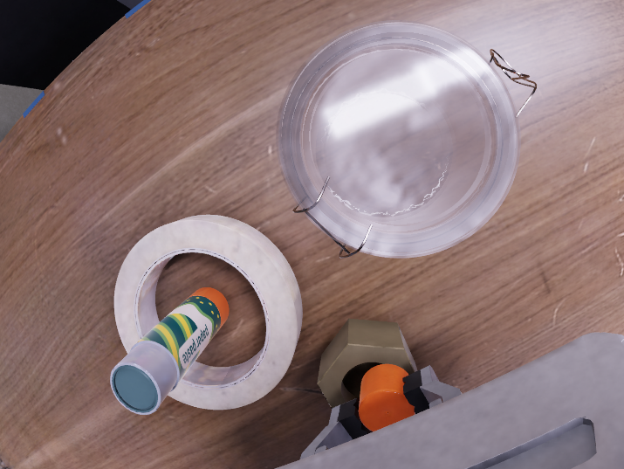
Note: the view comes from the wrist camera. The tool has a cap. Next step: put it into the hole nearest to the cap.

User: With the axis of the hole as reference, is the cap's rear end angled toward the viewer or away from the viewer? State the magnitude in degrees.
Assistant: Away, 1°
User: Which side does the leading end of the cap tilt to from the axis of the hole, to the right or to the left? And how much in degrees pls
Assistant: Right, 4°
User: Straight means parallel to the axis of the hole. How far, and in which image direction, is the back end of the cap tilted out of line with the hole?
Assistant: 4° to the left
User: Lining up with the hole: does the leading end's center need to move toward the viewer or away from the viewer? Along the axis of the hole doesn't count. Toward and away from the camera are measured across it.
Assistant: Away
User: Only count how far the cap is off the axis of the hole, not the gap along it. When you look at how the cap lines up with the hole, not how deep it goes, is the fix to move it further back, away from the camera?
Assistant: Yes
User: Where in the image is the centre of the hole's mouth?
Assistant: [371, 388]
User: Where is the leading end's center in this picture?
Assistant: [386, 386]
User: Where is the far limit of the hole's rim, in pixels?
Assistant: [374, 413]
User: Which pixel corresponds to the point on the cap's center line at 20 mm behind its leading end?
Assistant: [386, 408]
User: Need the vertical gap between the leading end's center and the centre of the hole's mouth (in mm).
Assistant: 6.8 mm
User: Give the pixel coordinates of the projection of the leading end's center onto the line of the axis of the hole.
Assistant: [371, 395]
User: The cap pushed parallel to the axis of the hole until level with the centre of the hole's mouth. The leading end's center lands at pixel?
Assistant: [385, 379]
